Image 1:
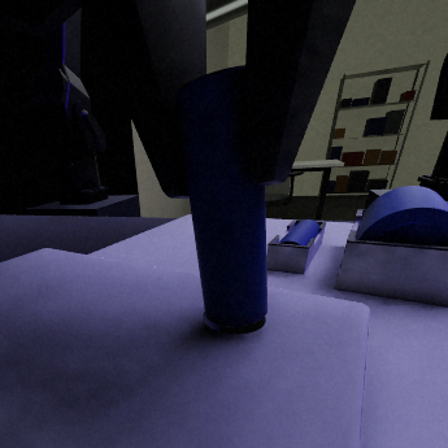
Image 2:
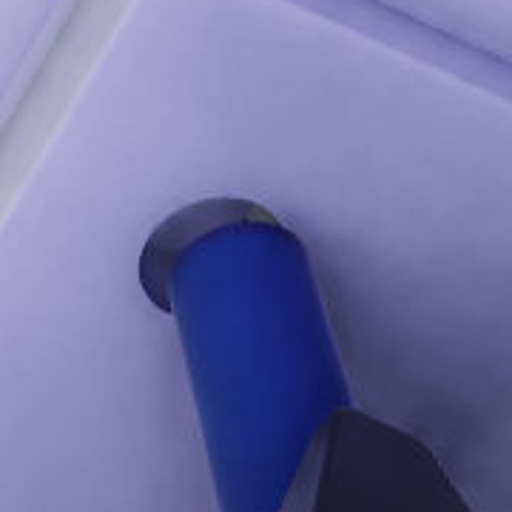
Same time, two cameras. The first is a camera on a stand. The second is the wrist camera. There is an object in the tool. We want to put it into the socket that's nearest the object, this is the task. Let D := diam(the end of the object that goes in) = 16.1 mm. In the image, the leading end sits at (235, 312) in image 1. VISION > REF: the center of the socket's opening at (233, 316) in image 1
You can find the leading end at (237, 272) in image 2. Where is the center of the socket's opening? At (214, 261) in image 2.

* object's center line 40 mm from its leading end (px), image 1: (221, 140)
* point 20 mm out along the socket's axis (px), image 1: (238, 245)
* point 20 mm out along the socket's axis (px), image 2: (256, 377)
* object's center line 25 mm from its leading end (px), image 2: (284, 445)
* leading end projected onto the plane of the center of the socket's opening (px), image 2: (232, 257)
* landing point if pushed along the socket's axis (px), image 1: (235, 320)

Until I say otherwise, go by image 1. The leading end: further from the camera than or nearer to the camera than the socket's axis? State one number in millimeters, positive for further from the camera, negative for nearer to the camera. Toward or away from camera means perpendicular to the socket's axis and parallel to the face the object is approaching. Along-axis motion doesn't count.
-2

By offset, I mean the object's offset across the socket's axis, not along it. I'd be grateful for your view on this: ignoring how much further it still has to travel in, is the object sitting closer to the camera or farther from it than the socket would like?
closer

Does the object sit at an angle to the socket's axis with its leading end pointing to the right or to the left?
right

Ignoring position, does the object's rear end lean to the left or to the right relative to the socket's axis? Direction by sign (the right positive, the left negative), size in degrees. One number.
-8

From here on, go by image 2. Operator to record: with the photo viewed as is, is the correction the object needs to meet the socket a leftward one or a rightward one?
Leftward
